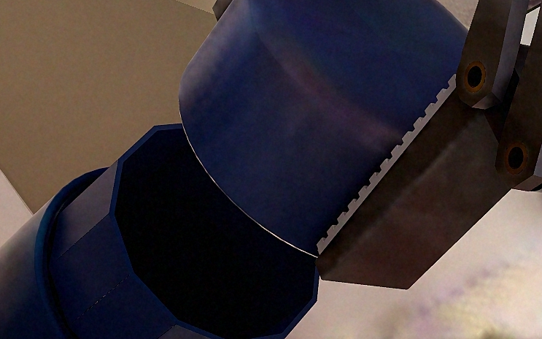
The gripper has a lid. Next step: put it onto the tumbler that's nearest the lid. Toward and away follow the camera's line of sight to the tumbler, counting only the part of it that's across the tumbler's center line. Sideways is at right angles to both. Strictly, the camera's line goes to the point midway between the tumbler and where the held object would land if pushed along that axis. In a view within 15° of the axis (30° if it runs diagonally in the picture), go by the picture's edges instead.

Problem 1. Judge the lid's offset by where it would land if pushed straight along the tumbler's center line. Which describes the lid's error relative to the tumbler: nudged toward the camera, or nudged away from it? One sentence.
It's nudged toward the camera.
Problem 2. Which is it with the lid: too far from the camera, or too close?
Too close to the camera, 3.4 mm.
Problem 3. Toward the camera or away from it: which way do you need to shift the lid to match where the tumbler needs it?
Away
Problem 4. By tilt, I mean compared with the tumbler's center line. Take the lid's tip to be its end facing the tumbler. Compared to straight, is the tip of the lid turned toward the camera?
Yes
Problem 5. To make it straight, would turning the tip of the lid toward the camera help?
No
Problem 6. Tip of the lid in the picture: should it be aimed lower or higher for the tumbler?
higher
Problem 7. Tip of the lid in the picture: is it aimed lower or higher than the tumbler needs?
lower
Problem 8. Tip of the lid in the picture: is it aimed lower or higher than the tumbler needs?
lower
